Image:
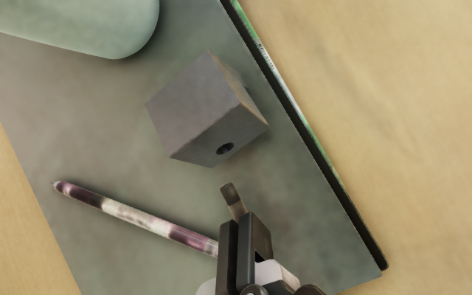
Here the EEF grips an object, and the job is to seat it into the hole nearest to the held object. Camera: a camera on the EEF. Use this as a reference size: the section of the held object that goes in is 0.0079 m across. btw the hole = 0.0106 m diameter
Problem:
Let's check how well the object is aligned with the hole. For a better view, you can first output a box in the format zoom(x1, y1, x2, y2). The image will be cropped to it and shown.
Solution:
zoom(170, 130, 280, 240)
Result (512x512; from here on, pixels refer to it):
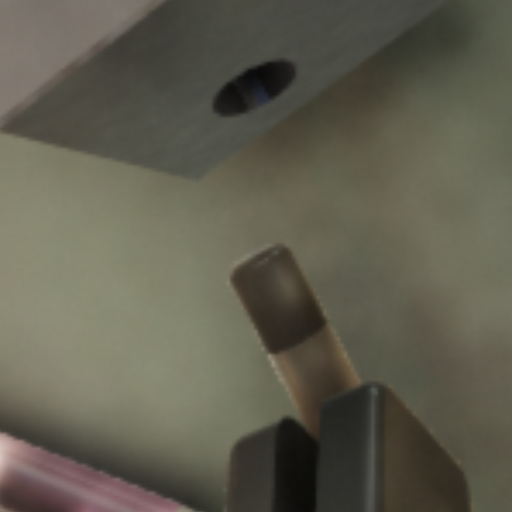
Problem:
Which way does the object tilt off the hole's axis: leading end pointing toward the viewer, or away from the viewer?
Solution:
toward
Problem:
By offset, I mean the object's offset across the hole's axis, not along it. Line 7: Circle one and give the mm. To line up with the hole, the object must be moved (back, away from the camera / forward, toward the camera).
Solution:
Forward, toward the camera, 6.4 mm
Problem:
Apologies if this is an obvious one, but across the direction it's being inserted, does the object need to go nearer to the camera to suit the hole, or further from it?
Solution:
nearer
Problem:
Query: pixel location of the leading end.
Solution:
(254, 255)
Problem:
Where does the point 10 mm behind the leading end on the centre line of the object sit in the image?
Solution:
(296, 333)
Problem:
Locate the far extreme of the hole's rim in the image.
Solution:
(262, 105)
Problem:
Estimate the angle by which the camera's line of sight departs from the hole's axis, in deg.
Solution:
66 degrees
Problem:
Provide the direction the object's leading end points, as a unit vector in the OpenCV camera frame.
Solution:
[-0.46, -0.89, -0.04]
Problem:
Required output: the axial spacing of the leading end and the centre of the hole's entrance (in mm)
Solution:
15.2 mm
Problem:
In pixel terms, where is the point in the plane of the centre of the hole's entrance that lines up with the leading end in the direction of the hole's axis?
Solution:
(197, 144)
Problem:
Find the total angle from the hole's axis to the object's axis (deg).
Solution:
25 degrees
